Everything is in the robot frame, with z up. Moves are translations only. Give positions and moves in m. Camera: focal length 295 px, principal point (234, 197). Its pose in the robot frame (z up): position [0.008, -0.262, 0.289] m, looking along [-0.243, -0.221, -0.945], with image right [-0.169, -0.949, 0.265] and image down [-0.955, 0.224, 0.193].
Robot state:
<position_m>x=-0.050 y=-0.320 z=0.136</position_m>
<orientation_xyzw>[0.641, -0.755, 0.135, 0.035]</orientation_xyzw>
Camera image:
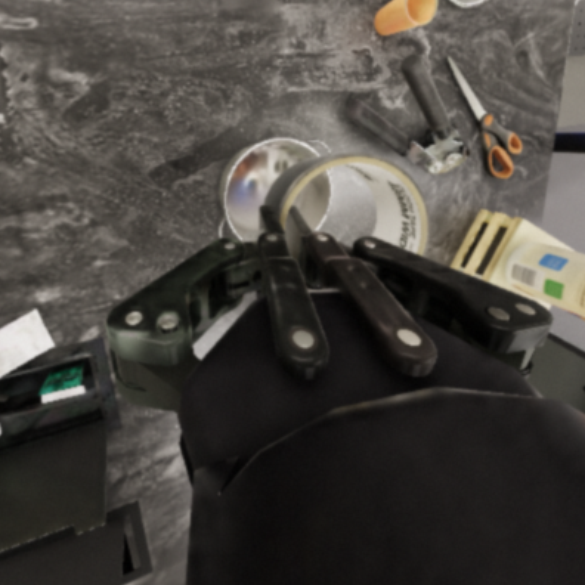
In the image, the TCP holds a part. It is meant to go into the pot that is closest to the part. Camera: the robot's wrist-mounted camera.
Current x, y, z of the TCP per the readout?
x=-0.050 y=-0.320 z=0.136
